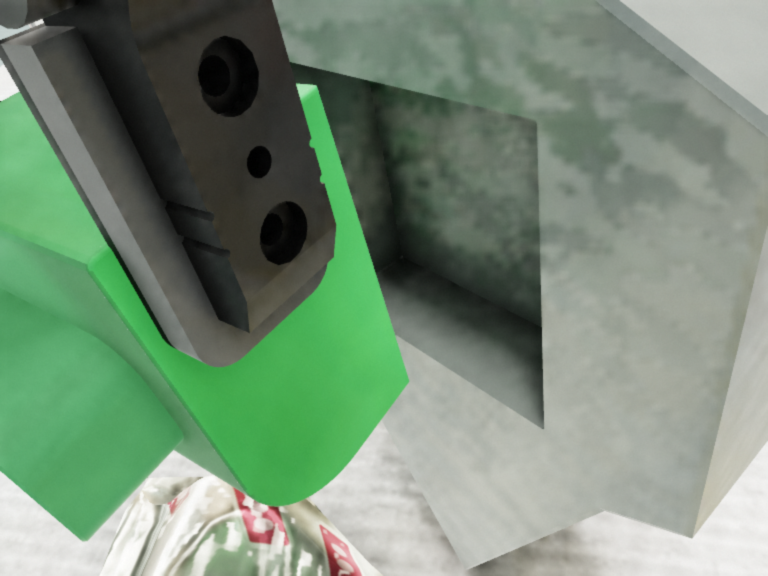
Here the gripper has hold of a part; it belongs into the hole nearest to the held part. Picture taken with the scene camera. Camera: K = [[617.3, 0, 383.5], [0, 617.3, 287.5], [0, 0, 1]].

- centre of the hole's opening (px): [404, 239]
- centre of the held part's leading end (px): [240, 226]
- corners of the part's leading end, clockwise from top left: [64, 65], [318, 85], [411, 381], [200, 299]
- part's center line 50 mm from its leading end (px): [8, 428]
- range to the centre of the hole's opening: 12.3 cm
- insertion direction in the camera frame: [0.74, -0.50, 0.44]
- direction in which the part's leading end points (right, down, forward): [0.55, -0.64, 0.53]
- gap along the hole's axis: 24.7 mm
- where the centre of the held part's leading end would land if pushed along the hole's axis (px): [342, 171]
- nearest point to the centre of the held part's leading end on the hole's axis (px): [304, 303]

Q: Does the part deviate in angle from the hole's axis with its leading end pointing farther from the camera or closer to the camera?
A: farther

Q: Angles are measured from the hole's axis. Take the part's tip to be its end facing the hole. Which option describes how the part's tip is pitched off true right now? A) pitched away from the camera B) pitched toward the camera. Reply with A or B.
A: A

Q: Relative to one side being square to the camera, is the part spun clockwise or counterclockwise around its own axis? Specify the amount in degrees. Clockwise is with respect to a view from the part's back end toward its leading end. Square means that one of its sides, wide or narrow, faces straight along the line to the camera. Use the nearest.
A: clockwise, 34.4°

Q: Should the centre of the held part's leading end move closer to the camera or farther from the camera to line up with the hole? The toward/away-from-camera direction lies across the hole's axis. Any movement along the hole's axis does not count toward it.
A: closer

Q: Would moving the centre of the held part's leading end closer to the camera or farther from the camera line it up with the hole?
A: closer

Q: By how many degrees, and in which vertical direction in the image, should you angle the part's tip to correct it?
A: 11.7° down
